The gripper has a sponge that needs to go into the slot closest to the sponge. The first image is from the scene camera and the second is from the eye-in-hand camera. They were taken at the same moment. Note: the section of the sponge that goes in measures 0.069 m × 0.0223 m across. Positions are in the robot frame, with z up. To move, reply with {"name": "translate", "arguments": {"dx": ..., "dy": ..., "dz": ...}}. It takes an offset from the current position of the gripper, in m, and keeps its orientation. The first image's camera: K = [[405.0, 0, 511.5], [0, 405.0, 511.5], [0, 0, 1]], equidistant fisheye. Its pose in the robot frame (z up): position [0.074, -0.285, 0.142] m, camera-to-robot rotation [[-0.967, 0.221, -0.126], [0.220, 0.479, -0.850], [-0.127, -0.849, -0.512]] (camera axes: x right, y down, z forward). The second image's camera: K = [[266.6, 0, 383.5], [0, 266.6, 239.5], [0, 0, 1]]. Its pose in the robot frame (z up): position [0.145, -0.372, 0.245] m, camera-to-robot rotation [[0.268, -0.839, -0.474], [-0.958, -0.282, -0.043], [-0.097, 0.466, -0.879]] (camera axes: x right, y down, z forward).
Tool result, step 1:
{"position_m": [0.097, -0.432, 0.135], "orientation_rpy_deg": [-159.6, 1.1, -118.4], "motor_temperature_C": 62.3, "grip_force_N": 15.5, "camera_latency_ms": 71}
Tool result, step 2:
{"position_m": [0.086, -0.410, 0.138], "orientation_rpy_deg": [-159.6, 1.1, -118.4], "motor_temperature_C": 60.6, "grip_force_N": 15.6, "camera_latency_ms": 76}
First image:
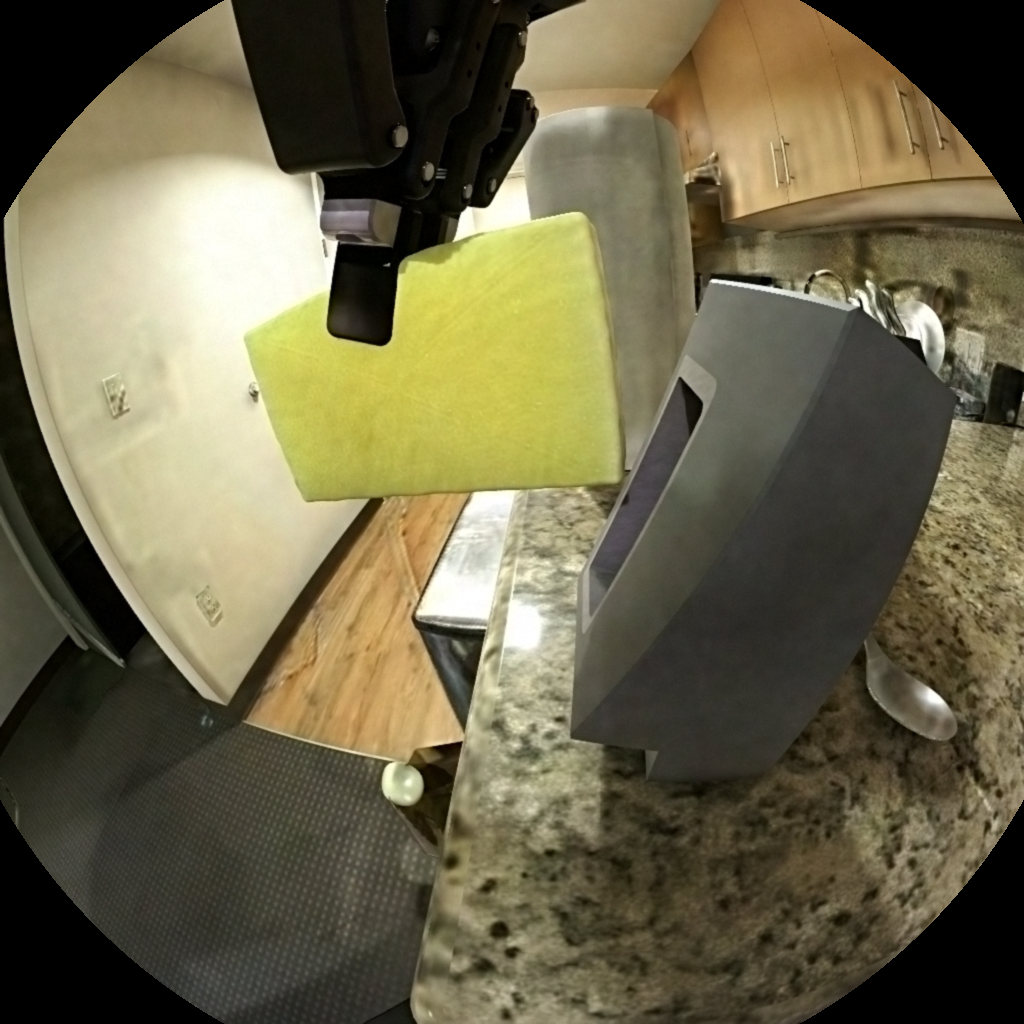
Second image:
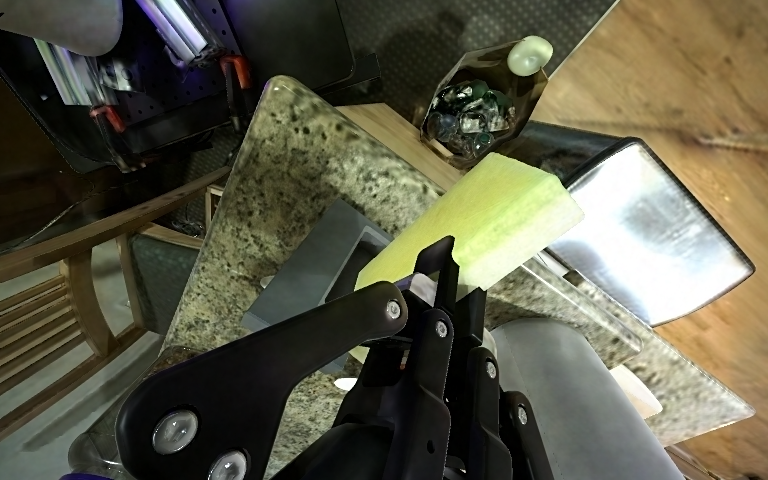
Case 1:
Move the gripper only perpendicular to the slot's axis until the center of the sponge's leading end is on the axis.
{"name": "translate", "arguments": {"dx": 0.016, "dy": 0.002, "dz": -0.035}}

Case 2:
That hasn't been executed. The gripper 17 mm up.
{"name": "translate", "arguments": {"dx": 0.000, "dy": 0.000, "dz": 0.017}}
